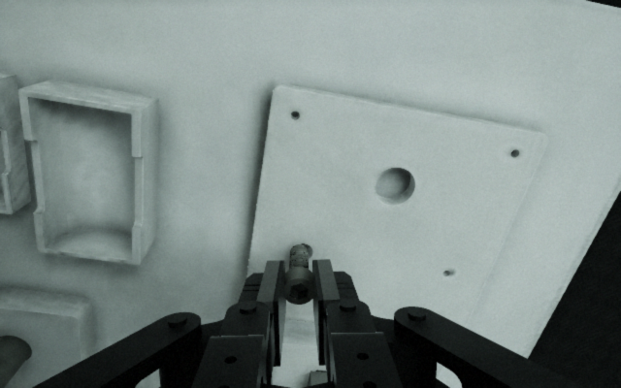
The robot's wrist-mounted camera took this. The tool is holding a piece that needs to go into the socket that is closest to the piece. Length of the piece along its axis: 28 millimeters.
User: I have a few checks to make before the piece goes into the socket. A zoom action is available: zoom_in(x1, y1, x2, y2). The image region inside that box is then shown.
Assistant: zoom_in(260, 220, 360, 320)
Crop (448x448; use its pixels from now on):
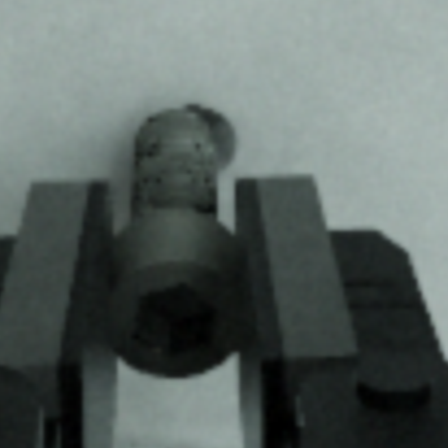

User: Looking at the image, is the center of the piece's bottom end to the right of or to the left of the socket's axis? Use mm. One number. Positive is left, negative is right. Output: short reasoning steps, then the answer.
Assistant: Leading end at (174, 143), socket at (192, 144)
Gap along the axis ≈ 2.6 mm
Pushed straight in, it lands at (174, 129)
Its miss has a component of 17.6 px left
Scale that way ≈ 10.07 px/mm
Offset = 17.6 / 10.07 = 1.7 mm
Final answer: 1.7

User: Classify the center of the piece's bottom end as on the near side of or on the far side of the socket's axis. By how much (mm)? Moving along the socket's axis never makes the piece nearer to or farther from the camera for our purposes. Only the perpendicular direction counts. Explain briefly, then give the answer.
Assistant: Leading end at (174, 143), socket at (192, 144)
Gap along the axis ≈ 2.6 mm
Pushed straight in, it lands at (174, 129)
Its miss has a component of 15.4 px to the near side
Scale that way ≈ 8.53 px/mm
Offset = 15.4 / 8.53 = 1.8 mm
Final answer: Near side, 1.8 mm
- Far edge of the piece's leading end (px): (175, 178)
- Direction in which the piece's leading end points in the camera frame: [-0.03, -0.40, 0.92]
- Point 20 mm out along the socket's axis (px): (194, 268)
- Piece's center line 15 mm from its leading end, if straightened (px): (174, 235)
